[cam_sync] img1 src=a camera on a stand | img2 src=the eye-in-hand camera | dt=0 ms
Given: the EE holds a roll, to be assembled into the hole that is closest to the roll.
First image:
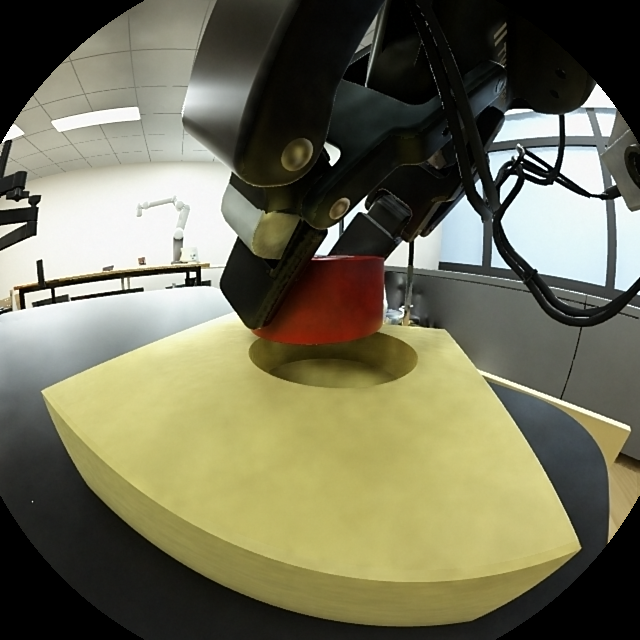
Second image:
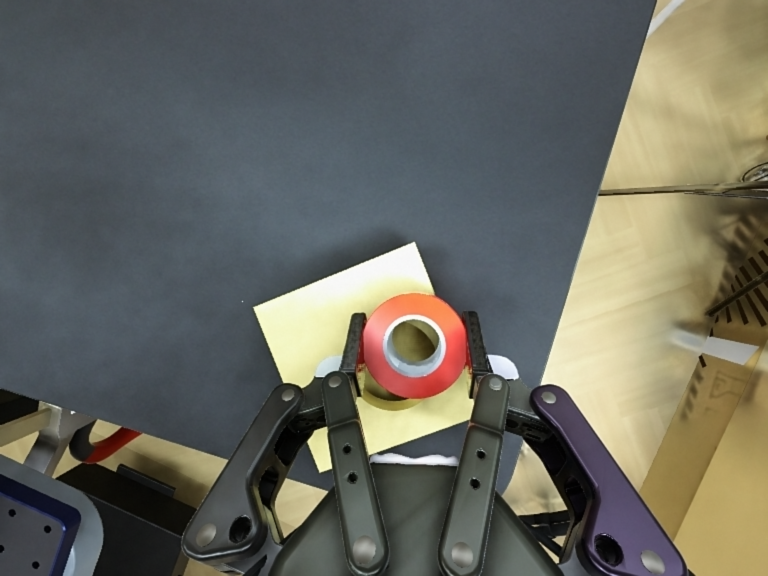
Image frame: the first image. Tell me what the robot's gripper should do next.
Tilt the roll's tail end 3° to the right and 2° further from the camera, pivoting on its leading end. Shift the roll 6.4 mm to the right and 20.3 mm nearer to the camera. Then guide it straight in.
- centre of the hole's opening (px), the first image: [333, 347]
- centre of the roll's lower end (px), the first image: [316, 320]
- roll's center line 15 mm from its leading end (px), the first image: [314, 282]
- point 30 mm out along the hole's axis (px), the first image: [337, 249]
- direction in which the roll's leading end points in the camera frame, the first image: [0.03, 0.96, 0.27]
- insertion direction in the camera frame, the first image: [-0.03, 0.97, 0.23]
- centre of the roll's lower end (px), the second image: [415, 337]
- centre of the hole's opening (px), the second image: [392, 365]
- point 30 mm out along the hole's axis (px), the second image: [389, 382]
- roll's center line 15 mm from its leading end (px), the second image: [414, 342]
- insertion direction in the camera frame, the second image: [0.07, -0.04, 1.00]
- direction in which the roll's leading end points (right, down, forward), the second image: [0.13, -0.01, 0.99]
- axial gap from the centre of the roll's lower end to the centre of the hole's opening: 3.4 mm
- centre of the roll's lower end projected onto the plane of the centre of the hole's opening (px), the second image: [415, 336]
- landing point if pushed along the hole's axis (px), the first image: [315, 329]
